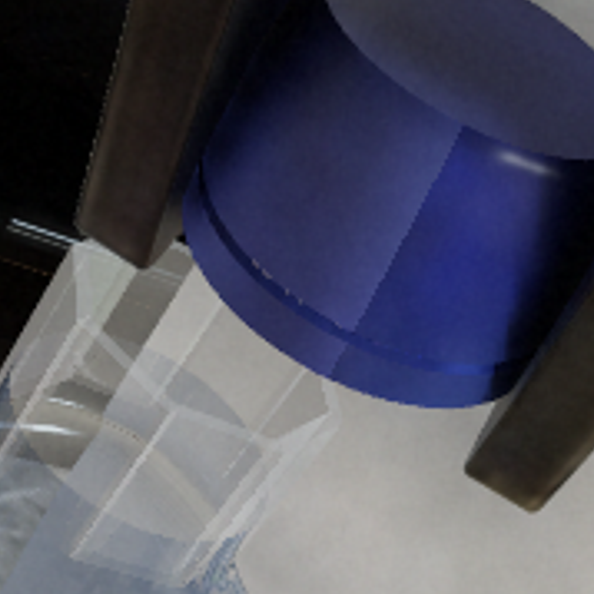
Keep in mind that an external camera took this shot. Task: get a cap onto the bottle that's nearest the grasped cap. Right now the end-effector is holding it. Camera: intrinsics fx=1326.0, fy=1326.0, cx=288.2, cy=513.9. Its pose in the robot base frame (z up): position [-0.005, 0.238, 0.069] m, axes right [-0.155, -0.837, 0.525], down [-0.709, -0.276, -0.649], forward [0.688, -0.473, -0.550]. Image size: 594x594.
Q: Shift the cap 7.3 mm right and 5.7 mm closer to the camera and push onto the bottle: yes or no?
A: No. That move goes the wrong way. Tilt the cap's tail end 7 degrees right and 9 degrees farther from the camera, pivoting on its leading end. Move the cap 7.3 mm left and 5.7 mm closer to the camera. Then guide it straight on.
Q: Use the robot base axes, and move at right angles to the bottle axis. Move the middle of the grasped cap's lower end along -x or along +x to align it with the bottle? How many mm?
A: -x, 1.6 mm
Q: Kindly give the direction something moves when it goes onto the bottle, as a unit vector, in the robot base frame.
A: [0.00, 0.00, -1.00]
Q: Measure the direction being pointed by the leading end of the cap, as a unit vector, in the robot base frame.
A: [0.07, -0.18, -0.98]
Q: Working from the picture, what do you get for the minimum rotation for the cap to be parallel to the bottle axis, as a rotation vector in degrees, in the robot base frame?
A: [11, 4, 0]
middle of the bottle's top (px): [210, 333]
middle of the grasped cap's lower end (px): [360, 276]
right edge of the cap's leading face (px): [527, 373]
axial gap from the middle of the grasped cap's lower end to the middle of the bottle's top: 9.4 mm
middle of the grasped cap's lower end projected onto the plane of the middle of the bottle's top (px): [300, 358]
